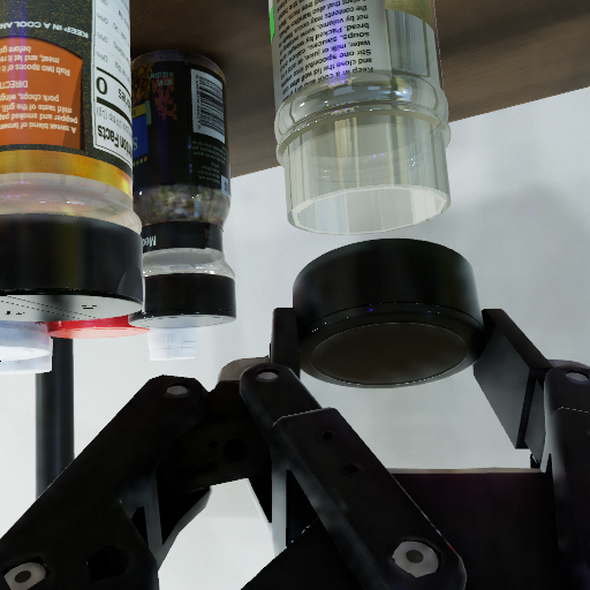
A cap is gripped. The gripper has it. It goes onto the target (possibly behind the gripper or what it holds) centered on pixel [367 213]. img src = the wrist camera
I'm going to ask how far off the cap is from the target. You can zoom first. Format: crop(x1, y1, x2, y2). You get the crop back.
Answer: crop(190, 130, 490, 430)
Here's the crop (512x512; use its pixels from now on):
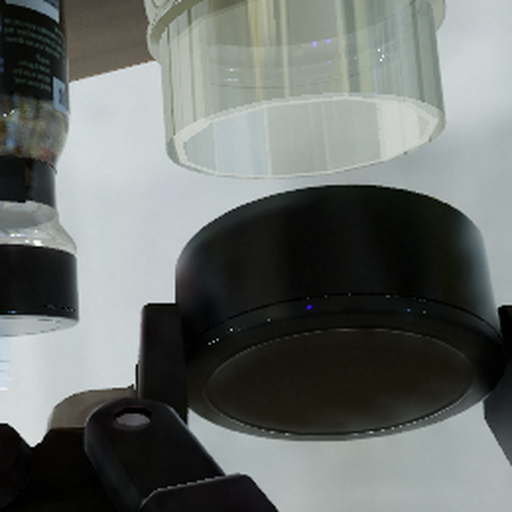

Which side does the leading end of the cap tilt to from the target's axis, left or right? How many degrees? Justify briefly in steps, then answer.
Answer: Leading end at [327, 271]
20 mm back along its center line: [337, 375]
If it were straight, that would be at [338, 385]
The difference has a component of 0.4 px left
At about 5.93 px/mm, that's 0.4 / 5.93 = 0.1 mm
Its back end leans asin(0.1 / 20) = 0° that way
Answer: 0 degrees

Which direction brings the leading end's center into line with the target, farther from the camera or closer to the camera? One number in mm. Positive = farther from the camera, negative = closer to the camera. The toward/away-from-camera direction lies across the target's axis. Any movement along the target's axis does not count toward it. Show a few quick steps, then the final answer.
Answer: Leading end at [327, 271], target at [303, 142]
Gap along the axis ≈ 24.7 mm
Pushed straight on, it lands at [315, 137]
Its miss has a component of 3.3 px closer to the camera
Scale that way ≈ 1.6 px/mm
Offset = 3.3 / 1.6 = 2.1 mm
Answer: +2.1

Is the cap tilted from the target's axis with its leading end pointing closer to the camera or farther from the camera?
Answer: Farther

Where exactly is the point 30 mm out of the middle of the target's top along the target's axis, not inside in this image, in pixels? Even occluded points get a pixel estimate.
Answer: [318, 304]

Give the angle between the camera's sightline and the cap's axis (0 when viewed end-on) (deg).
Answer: 60

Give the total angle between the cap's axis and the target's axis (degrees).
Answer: 21
